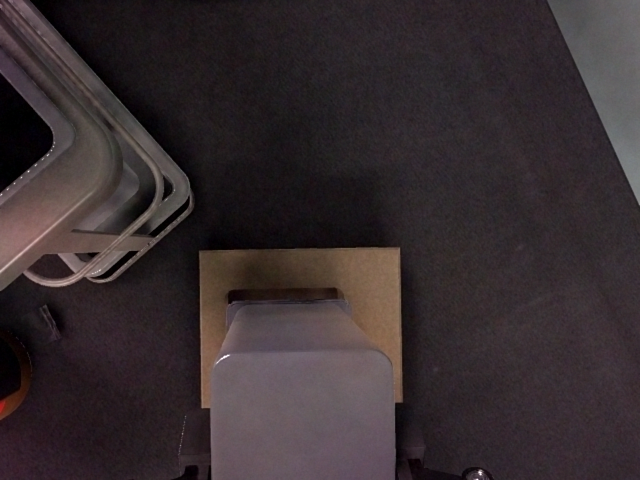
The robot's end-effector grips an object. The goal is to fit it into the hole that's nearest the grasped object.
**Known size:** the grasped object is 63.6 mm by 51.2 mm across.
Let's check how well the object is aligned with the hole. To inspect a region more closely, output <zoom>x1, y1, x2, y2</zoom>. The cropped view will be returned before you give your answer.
<zoom>200, 160, 520, 480</zoom>
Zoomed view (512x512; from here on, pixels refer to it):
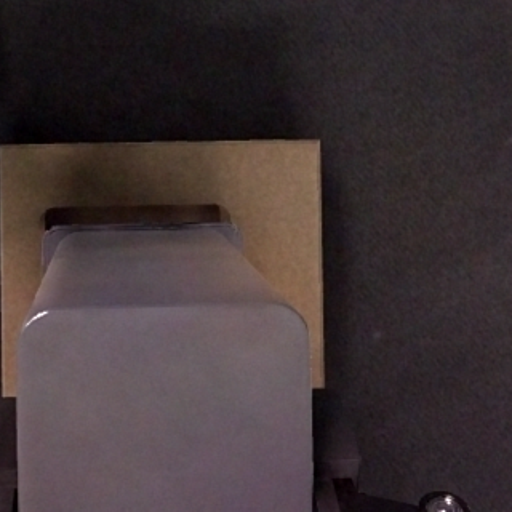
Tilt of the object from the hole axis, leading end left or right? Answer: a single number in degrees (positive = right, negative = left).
0
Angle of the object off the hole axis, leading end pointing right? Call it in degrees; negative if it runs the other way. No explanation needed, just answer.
0
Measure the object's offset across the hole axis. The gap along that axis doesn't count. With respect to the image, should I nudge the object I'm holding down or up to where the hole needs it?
up
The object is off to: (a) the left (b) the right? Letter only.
b
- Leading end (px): (144, 347)
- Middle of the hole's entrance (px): (137, 324)
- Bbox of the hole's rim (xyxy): [38, 203, 234, 446]
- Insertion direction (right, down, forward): [-0.08, 0.01, 1.00]
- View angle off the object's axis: 11 degrees
